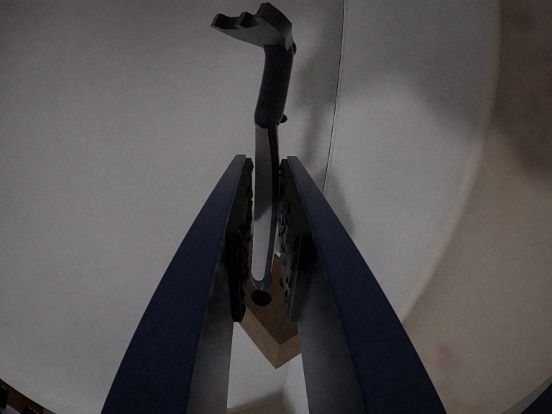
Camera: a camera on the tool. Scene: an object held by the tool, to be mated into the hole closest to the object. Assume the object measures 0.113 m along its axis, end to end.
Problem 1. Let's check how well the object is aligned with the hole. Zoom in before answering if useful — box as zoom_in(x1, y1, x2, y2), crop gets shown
zoom_in(200, 220, 310, 330)
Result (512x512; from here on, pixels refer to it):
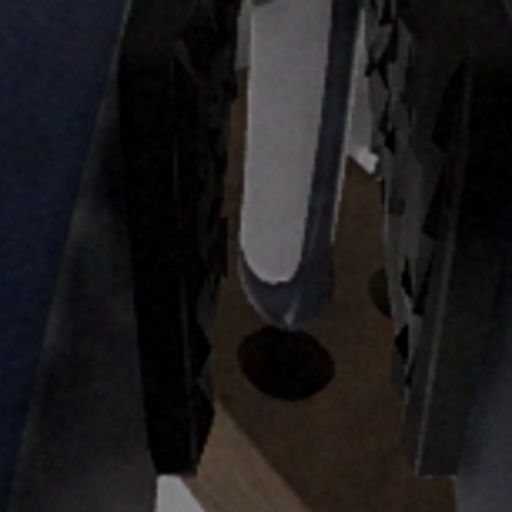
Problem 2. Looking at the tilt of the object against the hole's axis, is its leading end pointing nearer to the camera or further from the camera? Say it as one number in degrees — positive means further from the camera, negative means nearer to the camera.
8
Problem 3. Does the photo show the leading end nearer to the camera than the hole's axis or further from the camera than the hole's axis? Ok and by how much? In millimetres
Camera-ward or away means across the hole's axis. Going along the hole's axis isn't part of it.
0.0 mm
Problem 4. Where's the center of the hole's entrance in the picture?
(285, 361)
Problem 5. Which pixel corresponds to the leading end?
(286, 300)
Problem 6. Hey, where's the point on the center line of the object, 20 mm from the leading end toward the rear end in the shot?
(290, 182)
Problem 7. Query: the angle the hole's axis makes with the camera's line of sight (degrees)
39
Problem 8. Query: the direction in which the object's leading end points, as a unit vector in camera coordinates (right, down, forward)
[-0.06, 0.79, 0.60]
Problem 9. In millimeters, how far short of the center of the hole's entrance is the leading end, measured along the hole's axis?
10.7 mm
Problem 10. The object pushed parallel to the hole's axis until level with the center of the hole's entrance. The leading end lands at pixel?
(285, 361)
